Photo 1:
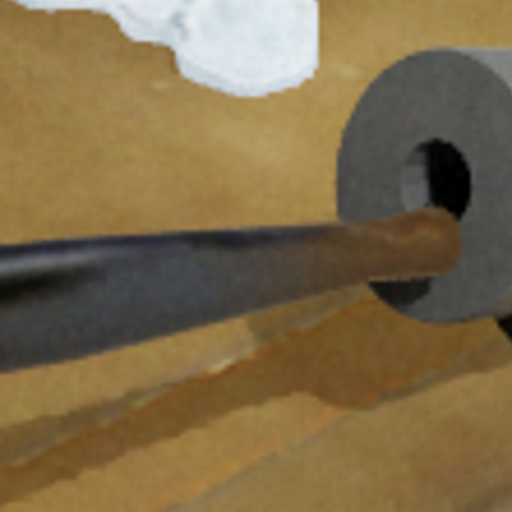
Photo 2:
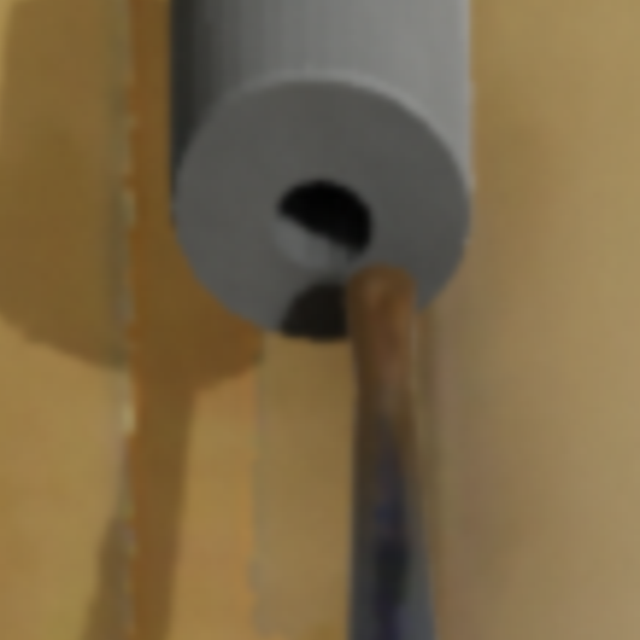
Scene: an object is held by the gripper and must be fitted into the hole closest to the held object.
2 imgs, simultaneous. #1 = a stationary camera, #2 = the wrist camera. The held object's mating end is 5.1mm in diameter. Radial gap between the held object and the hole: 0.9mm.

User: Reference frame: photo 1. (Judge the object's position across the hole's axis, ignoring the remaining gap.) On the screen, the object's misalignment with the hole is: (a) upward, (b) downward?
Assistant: (b) downward
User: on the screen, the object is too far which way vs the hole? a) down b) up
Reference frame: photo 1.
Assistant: a
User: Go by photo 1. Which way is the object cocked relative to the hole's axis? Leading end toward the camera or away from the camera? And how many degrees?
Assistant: toward, 1°
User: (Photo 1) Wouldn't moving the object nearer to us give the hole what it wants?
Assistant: No
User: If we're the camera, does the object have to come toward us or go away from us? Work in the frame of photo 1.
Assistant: away from us
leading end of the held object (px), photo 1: (435, 240)
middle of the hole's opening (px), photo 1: (435, 185)
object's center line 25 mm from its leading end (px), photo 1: (149, 282)
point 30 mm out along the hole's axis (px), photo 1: (94, 211)
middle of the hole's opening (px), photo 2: (322, 226)
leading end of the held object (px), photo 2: (380, 293)
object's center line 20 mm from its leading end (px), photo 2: (384, 571)
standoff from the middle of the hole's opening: 3 mm
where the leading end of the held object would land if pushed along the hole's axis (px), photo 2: (379, 255)
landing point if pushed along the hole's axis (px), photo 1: (461, 237)
